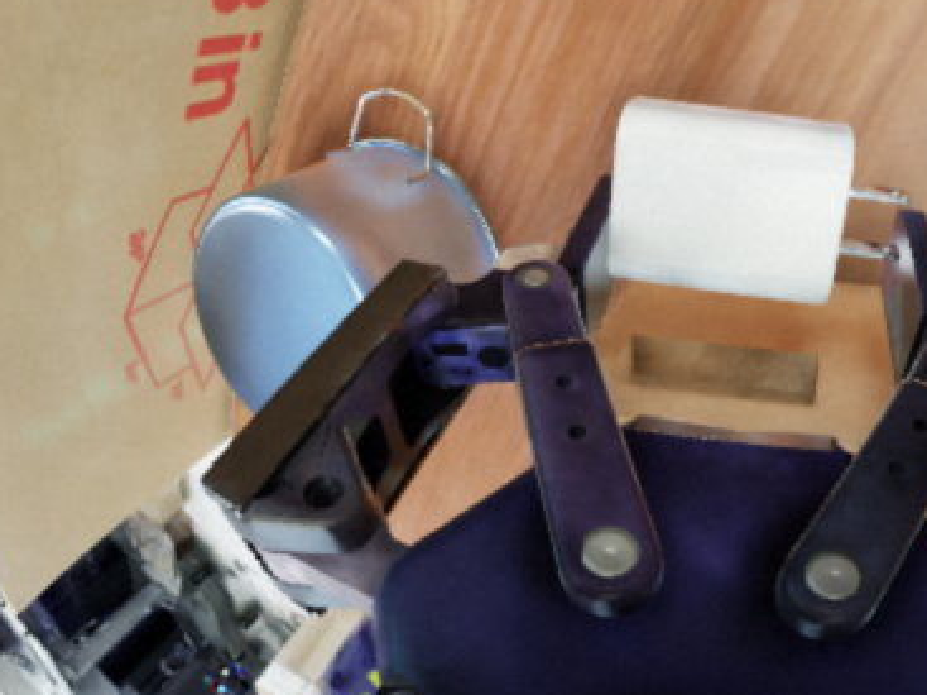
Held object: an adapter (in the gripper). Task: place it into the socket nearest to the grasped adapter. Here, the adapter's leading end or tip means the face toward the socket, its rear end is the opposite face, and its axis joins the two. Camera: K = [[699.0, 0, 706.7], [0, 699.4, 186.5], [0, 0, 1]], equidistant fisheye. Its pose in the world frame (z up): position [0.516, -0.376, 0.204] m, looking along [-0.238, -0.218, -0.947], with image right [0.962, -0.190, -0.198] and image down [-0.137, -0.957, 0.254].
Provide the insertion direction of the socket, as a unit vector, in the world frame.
[-0.22, -0.98, 0.00]
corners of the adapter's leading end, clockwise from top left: [622, 255], [819, 282], [824, 311], [607, 281]
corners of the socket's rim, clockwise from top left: [632, 334], [820, 354], [815, 406], [602, 381]
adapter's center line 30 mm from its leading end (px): [734, 152]

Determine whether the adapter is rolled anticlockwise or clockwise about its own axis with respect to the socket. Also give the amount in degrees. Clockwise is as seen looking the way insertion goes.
anticlockwise, 6°

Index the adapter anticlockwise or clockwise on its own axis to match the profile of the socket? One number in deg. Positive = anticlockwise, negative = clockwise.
-6

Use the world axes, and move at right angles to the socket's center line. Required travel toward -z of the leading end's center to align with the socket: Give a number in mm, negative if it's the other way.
2
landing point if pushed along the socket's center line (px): [715, 372]

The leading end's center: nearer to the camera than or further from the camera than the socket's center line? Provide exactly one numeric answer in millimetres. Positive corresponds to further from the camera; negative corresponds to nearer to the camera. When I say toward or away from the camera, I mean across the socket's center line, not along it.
-2

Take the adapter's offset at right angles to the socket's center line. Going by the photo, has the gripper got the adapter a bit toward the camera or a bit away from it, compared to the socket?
A bit toward the camera, 2 mm.
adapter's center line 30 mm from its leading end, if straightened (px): [722, 151]
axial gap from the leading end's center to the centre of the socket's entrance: 23 mm
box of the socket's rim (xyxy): [602, 334, 820, 406]
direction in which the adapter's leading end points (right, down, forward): [-0.11, 0.96, 0.27]
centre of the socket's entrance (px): [716, 368]
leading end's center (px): [718, 282]
